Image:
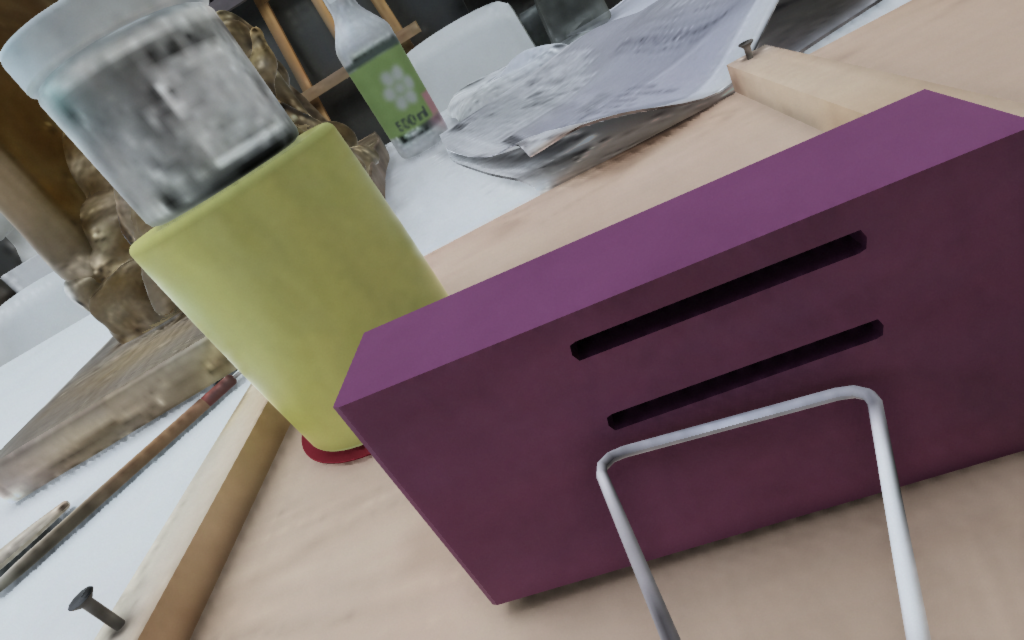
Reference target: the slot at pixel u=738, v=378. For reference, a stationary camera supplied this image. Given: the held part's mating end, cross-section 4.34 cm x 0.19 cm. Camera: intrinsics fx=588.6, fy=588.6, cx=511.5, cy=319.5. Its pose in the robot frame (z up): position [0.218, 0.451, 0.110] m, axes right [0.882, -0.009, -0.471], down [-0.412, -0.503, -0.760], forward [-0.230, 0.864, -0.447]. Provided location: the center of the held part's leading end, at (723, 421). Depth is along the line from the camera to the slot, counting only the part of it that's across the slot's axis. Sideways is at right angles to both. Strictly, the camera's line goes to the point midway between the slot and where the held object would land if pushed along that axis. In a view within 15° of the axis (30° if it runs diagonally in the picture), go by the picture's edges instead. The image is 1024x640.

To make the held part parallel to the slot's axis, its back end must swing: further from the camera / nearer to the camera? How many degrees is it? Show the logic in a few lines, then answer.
Leading end at (723, 421)
30 mm back along its center line: (779, 552)
If it were straight, that would be at (800, 587)
The difference has a component of 35.0 px nearer to the camera
At about 5.43 px/mm, that's 35.0 / 5.43 = 6.4 mm
Its back end leans asin(6.4 / 30) = 12° that way, so its leading end points further from the camera
=> further, 12 degrees
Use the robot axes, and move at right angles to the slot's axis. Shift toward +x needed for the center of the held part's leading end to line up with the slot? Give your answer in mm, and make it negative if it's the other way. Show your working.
Move to the right ≈ 5.1 mm, along [1.00, -0.02, 0.04]
Move further from the camera ≈ -4.0 mm, along [0.04, 0.00, -1.00]
x: 5.1 × 1.0 + -4.0 × 0.04 = 4.9 mm
=> +4.9
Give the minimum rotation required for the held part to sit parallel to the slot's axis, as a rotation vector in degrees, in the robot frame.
[12, 0, 1]
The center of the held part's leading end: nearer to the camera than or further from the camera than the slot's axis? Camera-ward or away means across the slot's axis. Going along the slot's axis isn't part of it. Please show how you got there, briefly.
Leading end at (723, 421), slot at (738, 378)
Gap along the axis ≈ 3.5 mm
Pushed straight in, it lands at (717, 407)
Its miss has a component of 18.8 px further from the camera
Scale that way ≈ 4.68 px/mm
Offset = 18.8 / 4.68 = 4.0 mm
=> further
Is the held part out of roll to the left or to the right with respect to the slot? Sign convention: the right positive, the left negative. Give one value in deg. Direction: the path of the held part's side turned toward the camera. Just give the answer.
+3
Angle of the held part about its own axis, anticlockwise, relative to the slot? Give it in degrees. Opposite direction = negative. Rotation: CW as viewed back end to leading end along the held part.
-3
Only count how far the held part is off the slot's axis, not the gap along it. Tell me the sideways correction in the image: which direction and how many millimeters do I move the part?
Right, 5.1 mm
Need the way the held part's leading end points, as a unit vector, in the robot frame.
[0.03, 0.98, -0.21]
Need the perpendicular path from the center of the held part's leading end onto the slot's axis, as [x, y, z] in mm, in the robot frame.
[5.0, -0.1, 4.2]
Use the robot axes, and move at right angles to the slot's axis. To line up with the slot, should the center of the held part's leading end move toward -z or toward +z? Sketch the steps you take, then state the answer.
Move to the right ≈ 5.1 mm, along [1.00, -0.02, 0.04]
Move further from the camera ≈ -4.0 mm, along [0.04, 0.00, -1.00]
z: 5.1 × 0.04 + -4.0 × -1.0 = 4.2 mm
=> +z
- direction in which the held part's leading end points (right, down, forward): [0.12, -0.34, 0.93]
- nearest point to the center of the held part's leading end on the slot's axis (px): (745, 391)
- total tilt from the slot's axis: 12 degrees
